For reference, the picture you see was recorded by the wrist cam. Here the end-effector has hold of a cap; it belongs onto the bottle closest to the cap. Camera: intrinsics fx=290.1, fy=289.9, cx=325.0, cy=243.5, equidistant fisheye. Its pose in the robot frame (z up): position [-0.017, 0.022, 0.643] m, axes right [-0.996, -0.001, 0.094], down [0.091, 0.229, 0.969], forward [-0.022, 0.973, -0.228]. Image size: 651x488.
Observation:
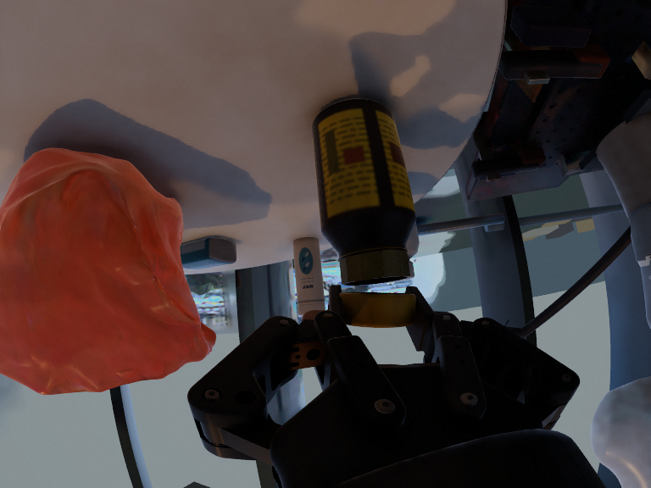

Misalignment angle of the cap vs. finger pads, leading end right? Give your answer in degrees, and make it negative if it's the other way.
0

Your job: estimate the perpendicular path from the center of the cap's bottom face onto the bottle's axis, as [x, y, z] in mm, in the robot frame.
[1.0, -6.2, 0.0]

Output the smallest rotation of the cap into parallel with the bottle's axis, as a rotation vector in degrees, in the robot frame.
[5, -8, 0]

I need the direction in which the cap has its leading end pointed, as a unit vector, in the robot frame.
[-0.14, -0.09, -0.99]

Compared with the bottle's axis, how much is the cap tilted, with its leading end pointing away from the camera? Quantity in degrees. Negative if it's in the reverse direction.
-4

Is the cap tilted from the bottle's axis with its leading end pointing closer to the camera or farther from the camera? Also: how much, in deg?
Closer, 4°

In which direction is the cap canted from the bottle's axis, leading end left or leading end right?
Right

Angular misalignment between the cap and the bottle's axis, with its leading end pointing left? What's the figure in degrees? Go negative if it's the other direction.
-9

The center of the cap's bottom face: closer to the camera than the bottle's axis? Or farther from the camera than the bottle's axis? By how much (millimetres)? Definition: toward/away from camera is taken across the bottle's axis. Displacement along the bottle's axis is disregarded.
Hard to tell from this view: somewhere between 13.0 mm closer and 13.0 mm farther. A closer look or another angle would help.
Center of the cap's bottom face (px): (377, 292)
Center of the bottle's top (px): (376, 281)
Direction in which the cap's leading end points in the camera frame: [0.05, -0.99, 0.14]
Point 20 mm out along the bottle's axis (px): (380, 319)
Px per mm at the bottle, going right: 1.9
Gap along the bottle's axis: 5.6 mm
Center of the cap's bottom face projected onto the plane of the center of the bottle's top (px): (376, 282)
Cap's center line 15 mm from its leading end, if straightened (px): (380, 320)
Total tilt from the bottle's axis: 10°
